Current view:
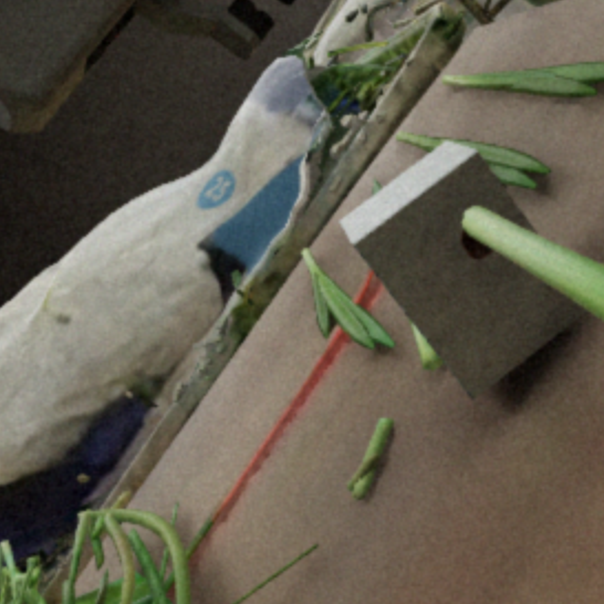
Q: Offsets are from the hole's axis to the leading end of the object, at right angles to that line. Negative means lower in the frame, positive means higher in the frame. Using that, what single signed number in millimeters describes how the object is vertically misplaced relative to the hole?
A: +4.5 mm
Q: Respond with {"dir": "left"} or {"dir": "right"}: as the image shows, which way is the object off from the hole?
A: {"dir": "left"}
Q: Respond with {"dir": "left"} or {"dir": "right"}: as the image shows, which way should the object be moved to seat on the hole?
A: {"dir": "right"}
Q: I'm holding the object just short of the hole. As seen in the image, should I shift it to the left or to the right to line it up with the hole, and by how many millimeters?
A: To the right, 3.5 mm
